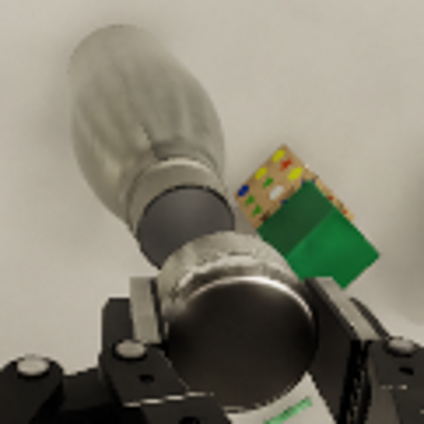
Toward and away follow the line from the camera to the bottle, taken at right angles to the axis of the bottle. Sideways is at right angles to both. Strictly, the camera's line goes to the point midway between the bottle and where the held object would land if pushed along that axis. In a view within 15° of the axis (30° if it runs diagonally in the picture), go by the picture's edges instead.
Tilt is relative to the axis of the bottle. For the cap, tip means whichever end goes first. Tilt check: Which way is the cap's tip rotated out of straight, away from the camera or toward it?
The tip is rotated 9° away from the camera.
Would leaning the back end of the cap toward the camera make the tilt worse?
Yes
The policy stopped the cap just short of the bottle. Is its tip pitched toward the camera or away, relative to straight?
Its tip is pitched away from the camera.
